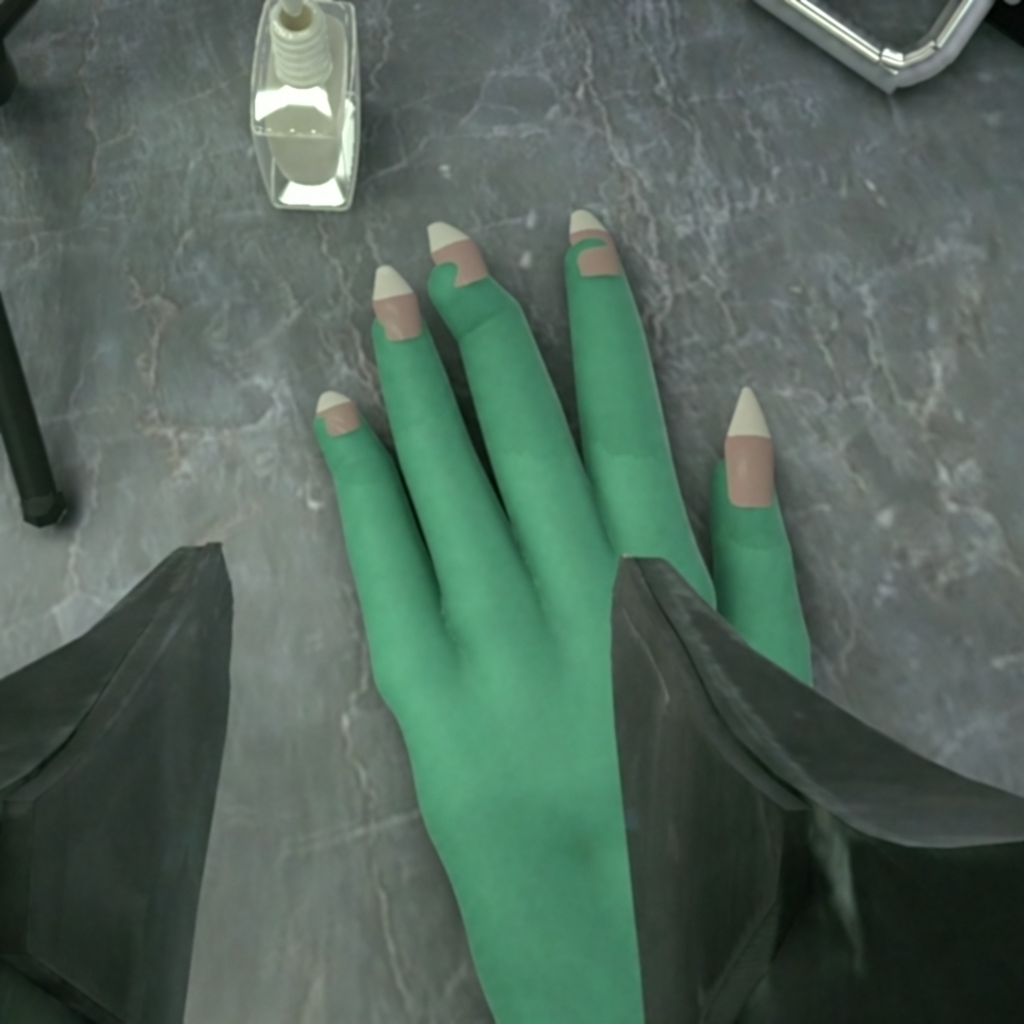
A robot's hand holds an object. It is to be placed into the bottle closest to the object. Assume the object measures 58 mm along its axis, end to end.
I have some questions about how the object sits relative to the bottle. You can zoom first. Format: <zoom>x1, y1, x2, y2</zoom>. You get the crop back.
<zoom>230, 0, 330, 100</zoom>
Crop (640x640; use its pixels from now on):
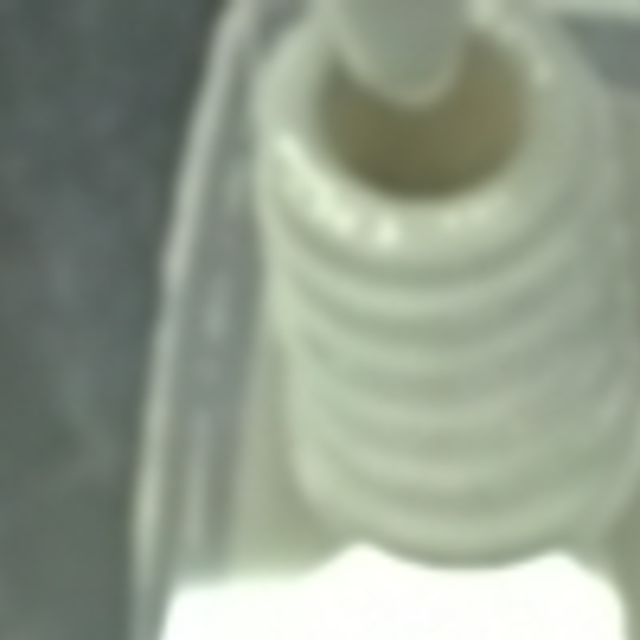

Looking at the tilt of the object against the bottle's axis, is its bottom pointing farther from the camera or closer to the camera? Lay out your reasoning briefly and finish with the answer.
If it were straight, the object would be seen about 40° from end-on
It's seen about 33° from end-on
Its top leans 40 - 33 = 7° closer to the camera, so its bottom points farther from the camera
So: Farther

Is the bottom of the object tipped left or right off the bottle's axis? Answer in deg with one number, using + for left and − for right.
-5

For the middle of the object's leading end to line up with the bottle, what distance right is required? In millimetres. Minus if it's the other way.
-0.3

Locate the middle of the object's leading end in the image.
(424, 71)

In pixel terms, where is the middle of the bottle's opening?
(423, 108)

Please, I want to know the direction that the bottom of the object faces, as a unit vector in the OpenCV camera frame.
[0.02, 0.14, 0.99]

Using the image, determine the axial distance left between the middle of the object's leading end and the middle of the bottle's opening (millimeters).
1.2

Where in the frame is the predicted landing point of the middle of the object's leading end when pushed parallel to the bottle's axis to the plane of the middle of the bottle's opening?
(429, 98)

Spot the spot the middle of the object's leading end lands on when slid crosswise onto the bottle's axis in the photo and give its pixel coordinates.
(418, 81)
